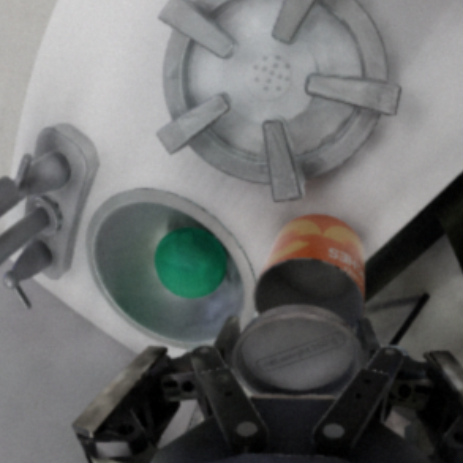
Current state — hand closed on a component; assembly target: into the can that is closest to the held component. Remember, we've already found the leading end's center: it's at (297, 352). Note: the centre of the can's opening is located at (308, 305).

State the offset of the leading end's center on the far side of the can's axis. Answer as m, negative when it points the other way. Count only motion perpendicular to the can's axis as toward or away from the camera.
0.0036
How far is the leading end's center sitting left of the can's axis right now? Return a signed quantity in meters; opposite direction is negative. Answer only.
0.0000
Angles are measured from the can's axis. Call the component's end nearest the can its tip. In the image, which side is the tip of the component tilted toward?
Left
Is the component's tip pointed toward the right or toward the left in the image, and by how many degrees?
Toward the left, 8°
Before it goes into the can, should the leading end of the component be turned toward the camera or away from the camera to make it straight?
toward
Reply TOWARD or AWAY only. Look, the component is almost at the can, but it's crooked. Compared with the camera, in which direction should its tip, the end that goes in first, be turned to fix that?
TOWARD
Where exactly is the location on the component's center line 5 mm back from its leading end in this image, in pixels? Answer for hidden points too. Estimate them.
(297, 359)
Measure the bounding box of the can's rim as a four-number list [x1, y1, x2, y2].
[255, 259, 362, 343]
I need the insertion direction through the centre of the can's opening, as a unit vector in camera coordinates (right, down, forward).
[0.16, -0.59, 0.79]
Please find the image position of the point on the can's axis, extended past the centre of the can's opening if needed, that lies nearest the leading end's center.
(299, 347)
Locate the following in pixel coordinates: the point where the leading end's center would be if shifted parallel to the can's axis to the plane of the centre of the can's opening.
(307, 309)
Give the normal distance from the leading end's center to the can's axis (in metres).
0.0036
